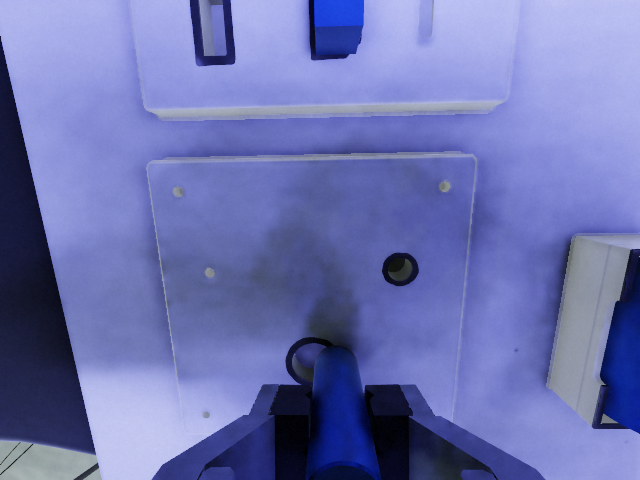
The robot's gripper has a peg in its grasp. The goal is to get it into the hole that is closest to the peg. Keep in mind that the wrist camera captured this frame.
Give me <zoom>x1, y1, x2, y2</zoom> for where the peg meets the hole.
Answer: <zoom>210, 230, 460, 480</zoom>
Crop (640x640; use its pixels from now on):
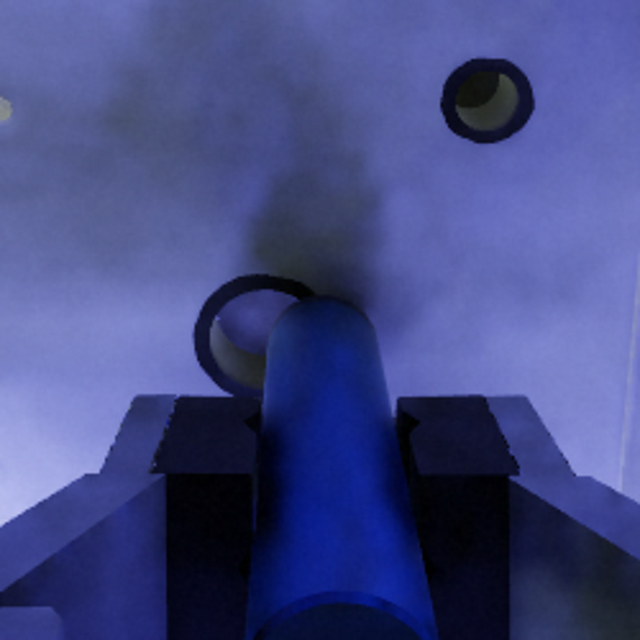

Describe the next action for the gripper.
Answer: Tilt the peg's tail end 6° to the far side, pivoting on its leading end. Shift the peg 0.0085 m left and 0.0012 m to the far side. Then guide it straight in.
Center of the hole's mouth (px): [266, 340]
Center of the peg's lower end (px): [322, 345]
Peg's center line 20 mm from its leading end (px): [327, 436]
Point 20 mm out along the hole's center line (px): [260, 443]
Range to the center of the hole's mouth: 11.9 cm
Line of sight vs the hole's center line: 36°
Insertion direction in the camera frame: [0.02, -0.21, 0.98]
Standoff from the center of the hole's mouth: 0.0028 m
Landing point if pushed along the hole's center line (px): [322, 334]
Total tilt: 6°
